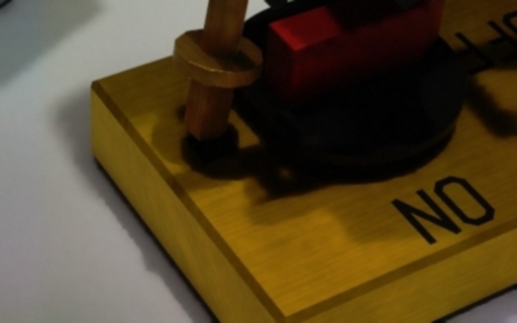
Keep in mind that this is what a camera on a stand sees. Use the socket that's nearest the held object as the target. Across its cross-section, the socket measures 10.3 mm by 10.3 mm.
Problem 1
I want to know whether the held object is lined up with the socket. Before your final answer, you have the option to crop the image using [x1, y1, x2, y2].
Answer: [120, 30, 280, 190]
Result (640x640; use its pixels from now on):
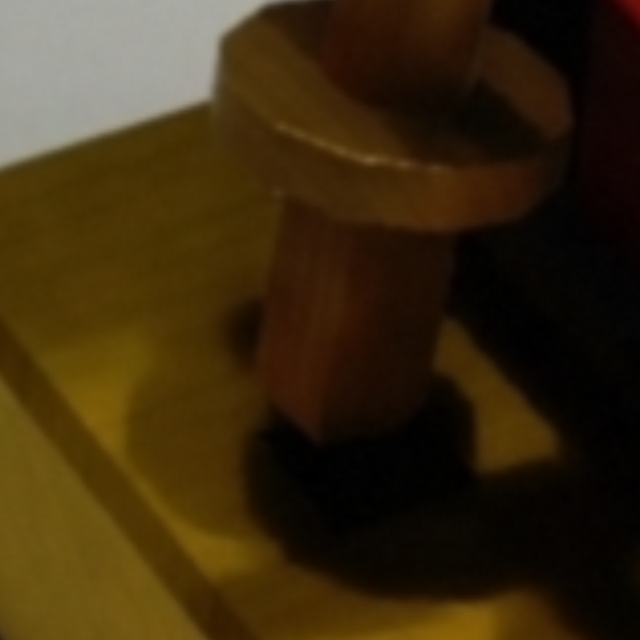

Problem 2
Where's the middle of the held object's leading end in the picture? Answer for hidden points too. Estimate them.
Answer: (333, 414)

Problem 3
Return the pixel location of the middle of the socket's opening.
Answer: (367, 458)

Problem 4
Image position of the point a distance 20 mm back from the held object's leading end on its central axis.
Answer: (380, 167)

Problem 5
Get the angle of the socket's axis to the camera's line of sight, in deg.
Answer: 47

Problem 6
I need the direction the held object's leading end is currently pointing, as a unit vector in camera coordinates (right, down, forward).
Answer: [-0.18, 0.83, 0.52]

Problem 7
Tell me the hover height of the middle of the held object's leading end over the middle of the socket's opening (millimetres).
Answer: 4

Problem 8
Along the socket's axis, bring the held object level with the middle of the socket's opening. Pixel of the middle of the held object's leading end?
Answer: (331, 459)

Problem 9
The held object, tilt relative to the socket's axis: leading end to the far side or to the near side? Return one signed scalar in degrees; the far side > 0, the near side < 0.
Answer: -11

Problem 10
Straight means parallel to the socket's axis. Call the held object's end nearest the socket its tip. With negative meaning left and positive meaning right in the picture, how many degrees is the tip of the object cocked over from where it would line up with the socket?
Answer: -6°

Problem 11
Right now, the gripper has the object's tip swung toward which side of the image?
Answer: Left
